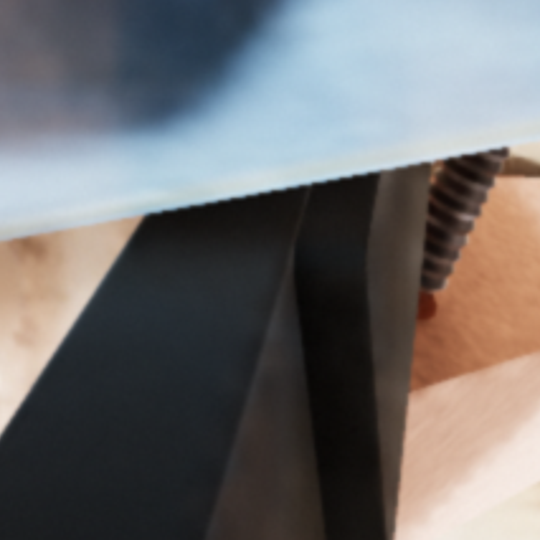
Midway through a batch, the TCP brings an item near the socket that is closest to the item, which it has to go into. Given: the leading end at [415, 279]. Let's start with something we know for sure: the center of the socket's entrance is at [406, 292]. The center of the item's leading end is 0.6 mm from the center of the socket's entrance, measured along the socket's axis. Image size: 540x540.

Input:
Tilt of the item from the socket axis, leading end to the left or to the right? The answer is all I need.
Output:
Right

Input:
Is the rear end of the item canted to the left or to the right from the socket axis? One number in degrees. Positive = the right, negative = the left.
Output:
-9

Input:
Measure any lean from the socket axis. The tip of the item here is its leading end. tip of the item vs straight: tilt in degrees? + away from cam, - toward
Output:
-8°

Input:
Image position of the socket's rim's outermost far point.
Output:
[417, 277]

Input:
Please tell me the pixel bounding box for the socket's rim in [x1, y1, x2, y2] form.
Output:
[376, 265, 436, 320]

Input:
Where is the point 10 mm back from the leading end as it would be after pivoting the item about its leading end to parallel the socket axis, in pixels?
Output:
[473, 197]

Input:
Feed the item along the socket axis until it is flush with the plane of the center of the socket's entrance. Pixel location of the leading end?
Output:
[412, 284]

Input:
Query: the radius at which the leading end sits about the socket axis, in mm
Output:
2
